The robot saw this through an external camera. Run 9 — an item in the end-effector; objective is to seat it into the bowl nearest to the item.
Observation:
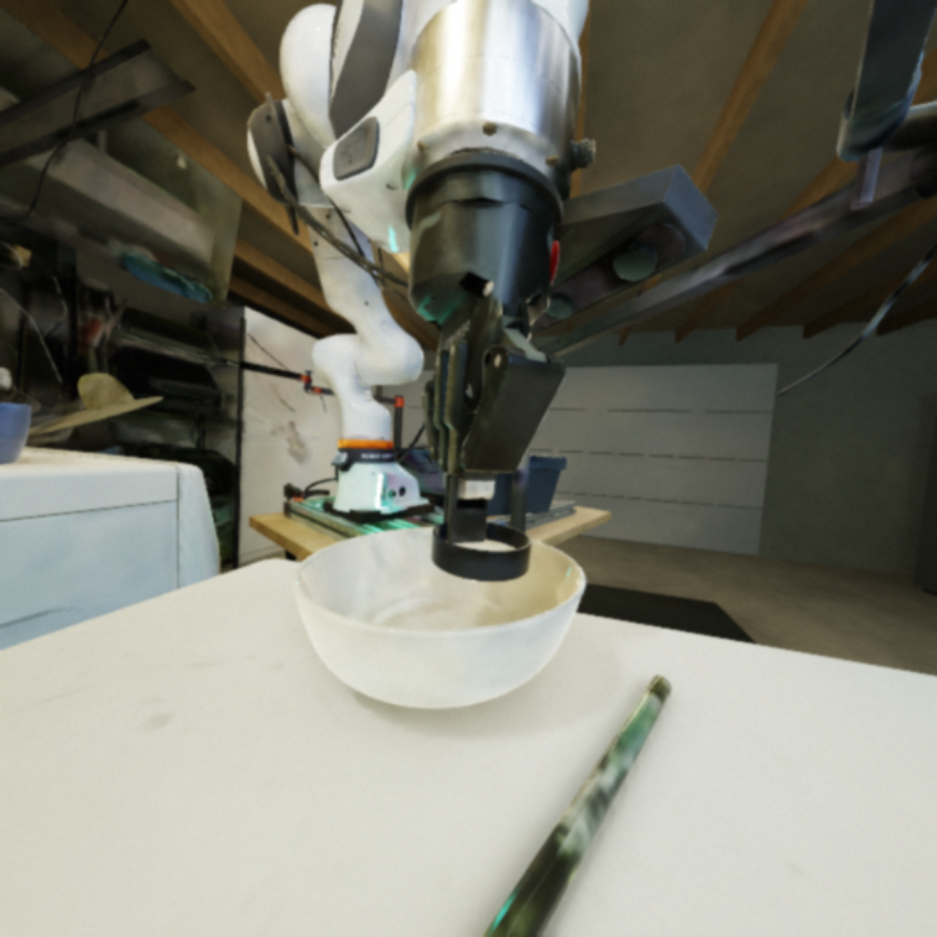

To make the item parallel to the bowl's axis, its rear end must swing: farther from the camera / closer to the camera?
Farther
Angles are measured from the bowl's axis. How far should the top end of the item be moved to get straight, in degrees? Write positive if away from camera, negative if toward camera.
+2°
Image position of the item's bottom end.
(479, 560)
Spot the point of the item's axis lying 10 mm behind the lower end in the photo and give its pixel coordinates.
(481, 541)
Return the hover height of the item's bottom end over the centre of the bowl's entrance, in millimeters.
2.0 mm
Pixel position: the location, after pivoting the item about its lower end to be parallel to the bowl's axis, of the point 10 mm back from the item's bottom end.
(480, 541)
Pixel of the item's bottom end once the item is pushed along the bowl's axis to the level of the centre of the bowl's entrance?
(479, 564)
